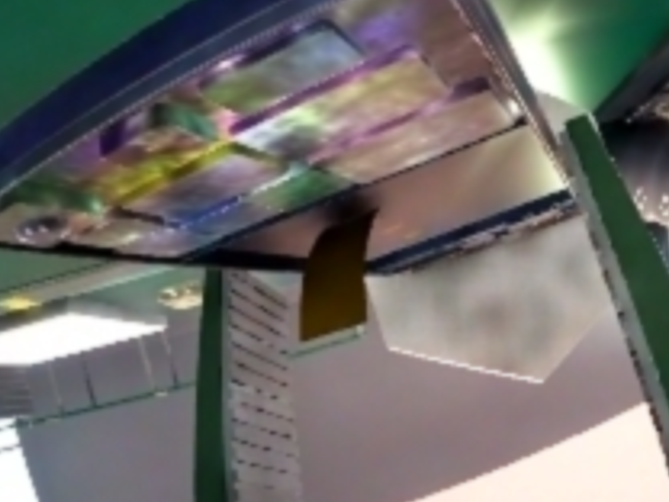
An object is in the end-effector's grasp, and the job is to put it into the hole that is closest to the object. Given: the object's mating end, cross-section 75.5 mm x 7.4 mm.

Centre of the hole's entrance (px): (490, 231)
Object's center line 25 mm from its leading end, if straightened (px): (470, 228)
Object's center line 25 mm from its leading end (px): (462, 228)
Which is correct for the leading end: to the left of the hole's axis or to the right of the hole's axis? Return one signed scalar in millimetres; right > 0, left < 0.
-1
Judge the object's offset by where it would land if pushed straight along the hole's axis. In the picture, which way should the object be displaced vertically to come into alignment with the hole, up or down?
Up
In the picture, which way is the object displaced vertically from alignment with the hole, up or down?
Down
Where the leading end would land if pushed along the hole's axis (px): (487, 238)
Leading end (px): (480, 234)
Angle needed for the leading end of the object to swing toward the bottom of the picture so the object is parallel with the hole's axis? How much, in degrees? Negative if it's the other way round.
0
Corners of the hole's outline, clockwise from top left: (390, 250), (582, 183), (592, 211), (399, 278)
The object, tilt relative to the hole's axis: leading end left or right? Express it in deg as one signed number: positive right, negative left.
6
